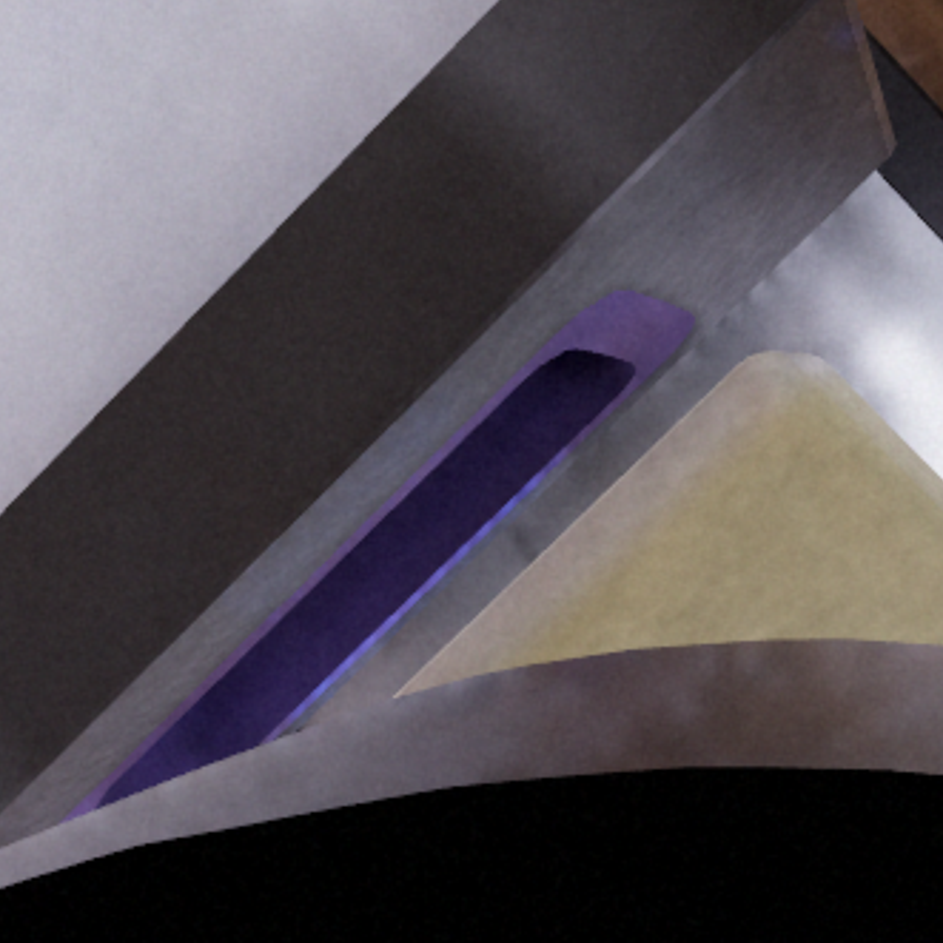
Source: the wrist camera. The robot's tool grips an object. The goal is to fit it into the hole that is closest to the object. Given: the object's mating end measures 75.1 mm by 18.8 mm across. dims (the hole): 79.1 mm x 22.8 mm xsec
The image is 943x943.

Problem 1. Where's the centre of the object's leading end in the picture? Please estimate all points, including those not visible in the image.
[547, 560]

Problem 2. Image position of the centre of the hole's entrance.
[371, 585]

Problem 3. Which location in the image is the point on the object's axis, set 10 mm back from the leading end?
[606, 627]

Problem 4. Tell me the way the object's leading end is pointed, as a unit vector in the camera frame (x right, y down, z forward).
[-0.65, -0.72, 0.25]

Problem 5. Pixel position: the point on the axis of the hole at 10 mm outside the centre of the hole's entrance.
[422, 649]

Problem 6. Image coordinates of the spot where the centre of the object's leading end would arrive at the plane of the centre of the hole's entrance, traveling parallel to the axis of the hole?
[477, 478]

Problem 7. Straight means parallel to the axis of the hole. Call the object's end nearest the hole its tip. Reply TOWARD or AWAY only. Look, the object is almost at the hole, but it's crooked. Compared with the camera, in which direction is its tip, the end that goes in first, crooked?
TOWARD

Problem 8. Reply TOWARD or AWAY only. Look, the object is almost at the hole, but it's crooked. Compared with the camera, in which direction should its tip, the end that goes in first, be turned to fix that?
AWAY

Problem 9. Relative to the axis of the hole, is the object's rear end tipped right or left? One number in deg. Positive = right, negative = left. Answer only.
1

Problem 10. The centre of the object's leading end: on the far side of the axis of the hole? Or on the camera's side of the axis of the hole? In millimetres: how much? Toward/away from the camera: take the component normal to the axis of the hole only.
camera's side, 5 mm

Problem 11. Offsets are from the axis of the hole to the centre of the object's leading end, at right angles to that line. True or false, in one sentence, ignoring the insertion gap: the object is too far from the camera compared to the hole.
False, it is not too far from the camera.
